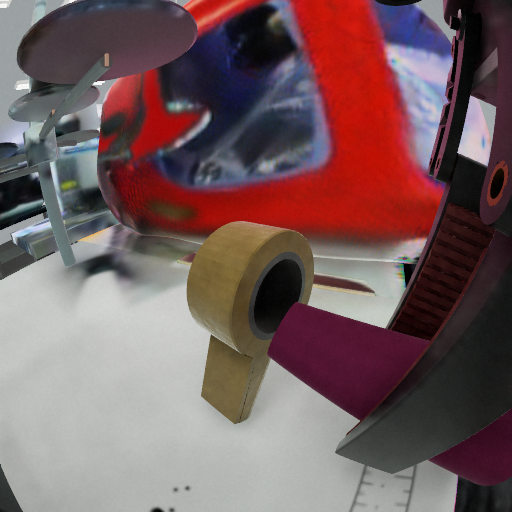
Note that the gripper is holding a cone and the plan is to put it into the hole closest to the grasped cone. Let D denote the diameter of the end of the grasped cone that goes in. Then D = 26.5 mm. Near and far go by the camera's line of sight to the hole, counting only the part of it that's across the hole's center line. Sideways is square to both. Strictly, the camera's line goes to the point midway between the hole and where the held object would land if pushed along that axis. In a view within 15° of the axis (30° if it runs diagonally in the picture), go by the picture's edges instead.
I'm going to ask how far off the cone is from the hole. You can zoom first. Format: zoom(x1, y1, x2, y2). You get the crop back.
zoom(160, 200, 450, 490)
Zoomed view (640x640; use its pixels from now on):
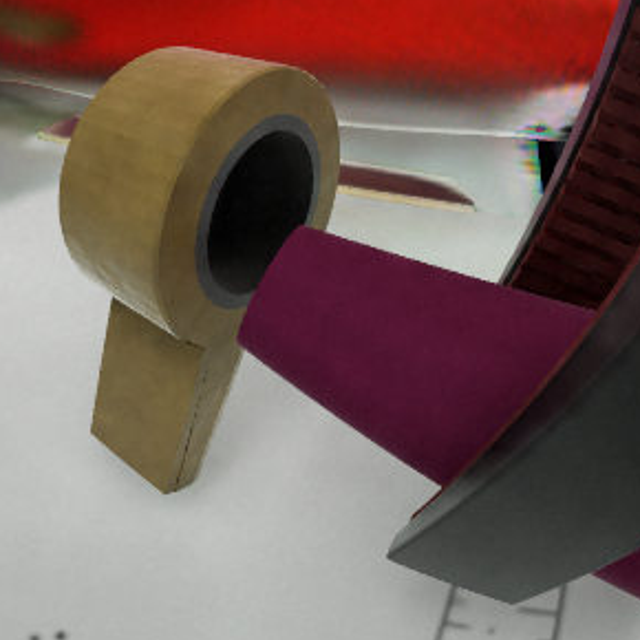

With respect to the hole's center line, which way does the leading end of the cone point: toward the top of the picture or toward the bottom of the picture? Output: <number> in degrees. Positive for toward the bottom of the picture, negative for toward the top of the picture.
-4

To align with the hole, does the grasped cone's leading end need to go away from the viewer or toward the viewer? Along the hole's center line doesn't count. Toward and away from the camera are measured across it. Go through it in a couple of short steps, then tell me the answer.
Leading end at [271, 285], hole at [266, 214]
Gap along the axis ≈ 9.5 mm
Pushed straight in, it lands at [226, 263]
Its miss has a component of 16.9 px toward the viewer
Scale that way ≈ 3.09 px/mm
Offset = 16.9 / 3.09 = 5.5 mm
So: Away

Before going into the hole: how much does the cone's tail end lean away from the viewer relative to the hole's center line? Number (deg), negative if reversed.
18
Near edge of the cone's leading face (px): [257, 286]
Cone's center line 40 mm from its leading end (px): [497, 393]
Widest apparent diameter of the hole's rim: 173 px
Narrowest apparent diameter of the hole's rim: 90 px
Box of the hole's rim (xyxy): [207, 129, 312, 294]
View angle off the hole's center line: 59°
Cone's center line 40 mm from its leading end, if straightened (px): [514, 386]
